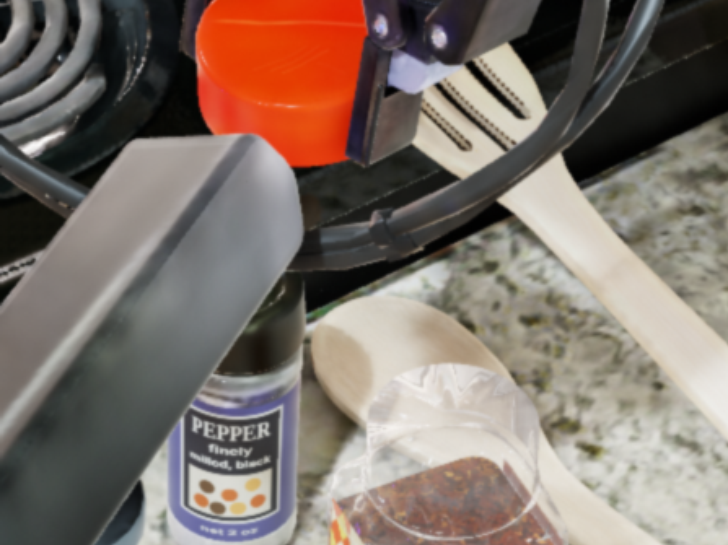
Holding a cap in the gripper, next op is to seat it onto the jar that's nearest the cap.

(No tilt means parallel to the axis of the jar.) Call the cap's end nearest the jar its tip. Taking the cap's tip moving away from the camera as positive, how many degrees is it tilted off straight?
5°

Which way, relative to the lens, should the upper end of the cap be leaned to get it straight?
Away from the lens

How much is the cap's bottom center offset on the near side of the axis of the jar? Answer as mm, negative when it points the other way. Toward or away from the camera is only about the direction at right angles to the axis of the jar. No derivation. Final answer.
8.9

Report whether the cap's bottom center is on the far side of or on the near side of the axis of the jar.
Near side

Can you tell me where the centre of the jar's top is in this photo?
(453, 423)

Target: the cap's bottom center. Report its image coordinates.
(305, 93)

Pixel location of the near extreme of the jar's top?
(451, 485)

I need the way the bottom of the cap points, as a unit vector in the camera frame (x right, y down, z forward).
[0.00, 0.67, 0.74]

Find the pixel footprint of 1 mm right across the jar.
3.5

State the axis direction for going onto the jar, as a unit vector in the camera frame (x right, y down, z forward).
[-0.07, 0.73, 0.68]

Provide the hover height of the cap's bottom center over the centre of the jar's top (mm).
126.9 mm

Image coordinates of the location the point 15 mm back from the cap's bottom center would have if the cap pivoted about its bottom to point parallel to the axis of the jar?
(307, 49)

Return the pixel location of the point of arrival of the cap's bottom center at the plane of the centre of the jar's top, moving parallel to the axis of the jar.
(293, 436)
